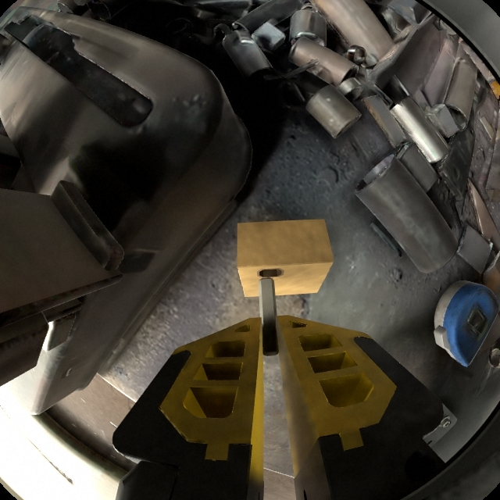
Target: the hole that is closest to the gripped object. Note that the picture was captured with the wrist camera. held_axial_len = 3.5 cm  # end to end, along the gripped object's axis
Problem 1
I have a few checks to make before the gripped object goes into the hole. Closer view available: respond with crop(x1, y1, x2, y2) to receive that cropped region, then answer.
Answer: crop(220, 250, 320, 350)
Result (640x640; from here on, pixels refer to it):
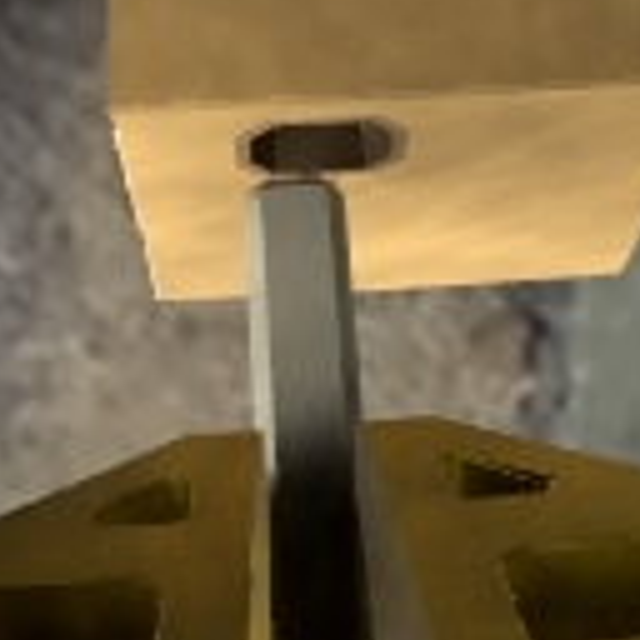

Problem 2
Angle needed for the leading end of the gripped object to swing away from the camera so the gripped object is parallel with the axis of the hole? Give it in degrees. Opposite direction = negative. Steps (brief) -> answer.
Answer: If it were straight, the gripped object would be seen about 67° from end-on
It's seen about 65° from end-on
Its rear end leans 67 - 65 = 2° towards the camera, so its leading end points away from the camera
Final answer: -2
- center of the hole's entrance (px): (321, 148)
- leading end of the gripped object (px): (292, 185)
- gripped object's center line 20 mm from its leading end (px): (310, 455)
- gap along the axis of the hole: 2.6 mm
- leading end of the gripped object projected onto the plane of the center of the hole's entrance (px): (290, 152)
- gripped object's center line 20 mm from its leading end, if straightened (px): (306, 457)
